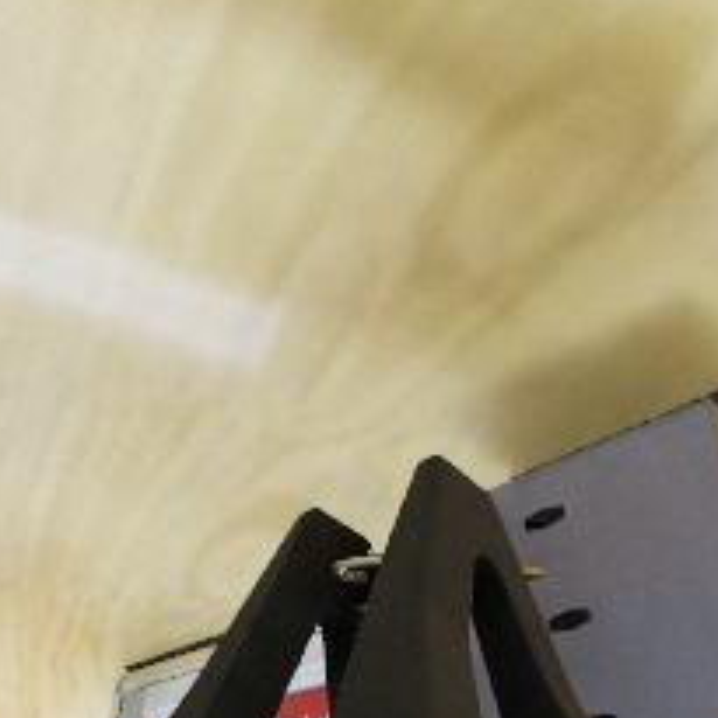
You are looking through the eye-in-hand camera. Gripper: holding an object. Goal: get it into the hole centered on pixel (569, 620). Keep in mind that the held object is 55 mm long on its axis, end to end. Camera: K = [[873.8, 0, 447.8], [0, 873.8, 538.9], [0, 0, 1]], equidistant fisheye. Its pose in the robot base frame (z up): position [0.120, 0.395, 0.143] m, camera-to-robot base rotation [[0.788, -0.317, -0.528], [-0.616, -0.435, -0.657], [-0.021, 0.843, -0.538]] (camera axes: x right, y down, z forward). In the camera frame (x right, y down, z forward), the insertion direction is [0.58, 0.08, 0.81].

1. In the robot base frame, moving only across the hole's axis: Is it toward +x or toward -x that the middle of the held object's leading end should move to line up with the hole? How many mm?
5.9 mm -x
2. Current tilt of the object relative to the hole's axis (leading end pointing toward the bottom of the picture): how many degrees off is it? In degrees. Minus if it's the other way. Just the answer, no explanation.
-3
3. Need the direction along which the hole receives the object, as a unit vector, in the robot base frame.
[0.00, -0.92, -0.38]
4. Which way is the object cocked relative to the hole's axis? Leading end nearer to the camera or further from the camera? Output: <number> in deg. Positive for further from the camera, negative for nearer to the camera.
1
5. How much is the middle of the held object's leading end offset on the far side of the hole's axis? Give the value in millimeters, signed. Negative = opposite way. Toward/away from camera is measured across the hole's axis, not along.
-3.3
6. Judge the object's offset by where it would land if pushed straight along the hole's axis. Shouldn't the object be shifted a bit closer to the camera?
No
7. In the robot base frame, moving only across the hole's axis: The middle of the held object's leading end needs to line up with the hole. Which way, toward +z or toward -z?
+z
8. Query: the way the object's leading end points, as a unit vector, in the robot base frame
[0.01, -0.90, -0.43]
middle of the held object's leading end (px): (538, 574)
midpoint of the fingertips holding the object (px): (393, 500)
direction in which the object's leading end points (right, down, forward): [0.57, 0.03, 0.82]
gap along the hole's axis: 19.7 mm
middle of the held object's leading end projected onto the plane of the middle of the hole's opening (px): (585, 579)
